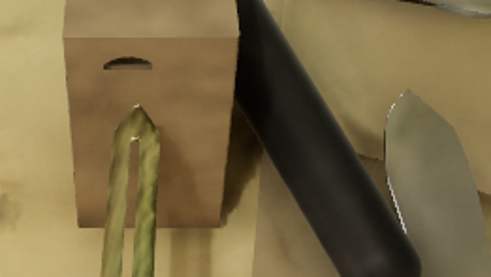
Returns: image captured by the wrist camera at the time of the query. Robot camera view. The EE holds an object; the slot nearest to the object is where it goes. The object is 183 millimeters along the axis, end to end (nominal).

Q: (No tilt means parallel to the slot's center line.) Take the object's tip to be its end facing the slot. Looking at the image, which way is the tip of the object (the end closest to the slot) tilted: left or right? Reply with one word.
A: right
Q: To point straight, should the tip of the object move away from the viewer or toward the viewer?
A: away
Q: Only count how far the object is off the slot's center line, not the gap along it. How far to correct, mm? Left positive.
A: 2.1 mm
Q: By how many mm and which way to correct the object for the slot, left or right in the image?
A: 2.1 mm left
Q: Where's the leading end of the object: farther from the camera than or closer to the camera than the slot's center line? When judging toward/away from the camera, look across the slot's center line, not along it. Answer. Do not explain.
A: Farther
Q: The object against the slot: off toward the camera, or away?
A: away
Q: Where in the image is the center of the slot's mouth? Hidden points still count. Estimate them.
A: (128, 63)
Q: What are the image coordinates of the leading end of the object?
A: (137, 105)
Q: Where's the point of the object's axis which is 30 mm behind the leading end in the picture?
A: (128, 228)
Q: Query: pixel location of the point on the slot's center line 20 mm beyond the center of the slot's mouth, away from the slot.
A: (127, 134)
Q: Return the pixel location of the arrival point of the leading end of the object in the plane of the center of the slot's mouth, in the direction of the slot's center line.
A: (137, 77)
